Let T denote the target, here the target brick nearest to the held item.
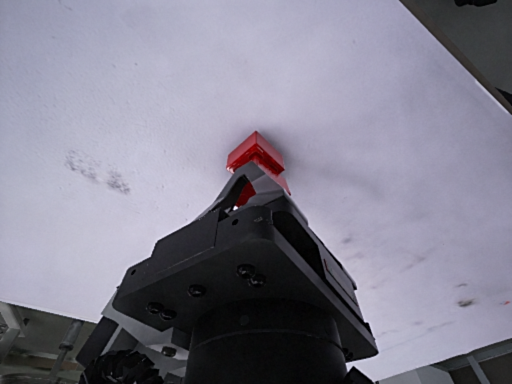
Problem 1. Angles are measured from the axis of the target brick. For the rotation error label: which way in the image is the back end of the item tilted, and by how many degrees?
Right, 6°
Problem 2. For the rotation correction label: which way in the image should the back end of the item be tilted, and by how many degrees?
Left, 6°
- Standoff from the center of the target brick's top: 5 mm
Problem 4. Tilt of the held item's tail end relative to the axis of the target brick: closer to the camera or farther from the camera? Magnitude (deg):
3 degrees closer
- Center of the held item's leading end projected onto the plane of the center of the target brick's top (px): x=256, y=178
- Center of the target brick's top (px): x=255, y=170
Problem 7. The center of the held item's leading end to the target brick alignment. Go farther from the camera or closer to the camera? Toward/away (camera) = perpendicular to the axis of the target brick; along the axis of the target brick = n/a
Closer
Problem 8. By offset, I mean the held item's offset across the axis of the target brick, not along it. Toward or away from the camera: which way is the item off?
Away from the camera
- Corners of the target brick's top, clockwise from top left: x=227, y=170, x=256, y=146, x=283, y=171, x=254, y=192
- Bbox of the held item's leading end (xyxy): [226, 155, 286, 205]
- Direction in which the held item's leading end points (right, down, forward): [-0.10, -0.58, 0.81]
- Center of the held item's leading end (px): x=256, y=182
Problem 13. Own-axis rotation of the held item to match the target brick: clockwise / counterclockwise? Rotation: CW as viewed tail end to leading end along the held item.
Clockwise
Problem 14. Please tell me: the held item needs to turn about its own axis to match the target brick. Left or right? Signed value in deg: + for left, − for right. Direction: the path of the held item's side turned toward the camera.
-3
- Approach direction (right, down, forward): [0.00, -0.63, 0.78]
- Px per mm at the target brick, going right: 1.4
